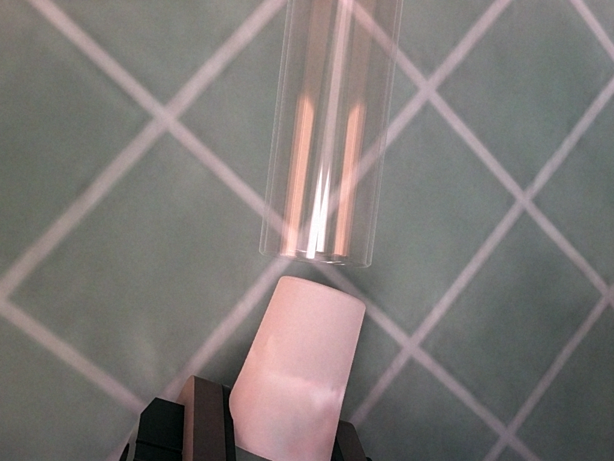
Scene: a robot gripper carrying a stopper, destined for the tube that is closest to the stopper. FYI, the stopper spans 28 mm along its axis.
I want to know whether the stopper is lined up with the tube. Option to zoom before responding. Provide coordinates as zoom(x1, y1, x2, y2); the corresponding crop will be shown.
zoom(190, 150, 480, 440)
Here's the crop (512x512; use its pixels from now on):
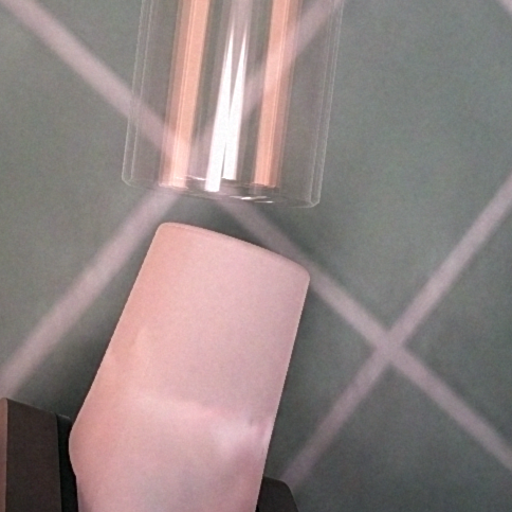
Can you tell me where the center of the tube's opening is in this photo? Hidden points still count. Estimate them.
(220, 191)
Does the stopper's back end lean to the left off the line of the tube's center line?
Yes
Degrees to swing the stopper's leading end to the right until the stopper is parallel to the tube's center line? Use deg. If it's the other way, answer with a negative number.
-12
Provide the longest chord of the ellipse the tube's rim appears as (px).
181 px
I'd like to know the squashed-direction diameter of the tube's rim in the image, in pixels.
14 px
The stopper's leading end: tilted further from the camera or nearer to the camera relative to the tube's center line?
Further
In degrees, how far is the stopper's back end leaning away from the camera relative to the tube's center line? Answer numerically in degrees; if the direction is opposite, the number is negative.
-14
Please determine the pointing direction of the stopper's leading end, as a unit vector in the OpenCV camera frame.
[0.32, -0.93, 0.20]
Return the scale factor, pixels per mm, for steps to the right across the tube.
10.0
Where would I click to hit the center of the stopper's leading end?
(235, 247)
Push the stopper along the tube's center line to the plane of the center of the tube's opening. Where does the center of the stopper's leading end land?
(241, 194)
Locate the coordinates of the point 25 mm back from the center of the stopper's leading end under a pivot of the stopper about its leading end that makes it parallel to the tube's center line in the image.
(206, 493)
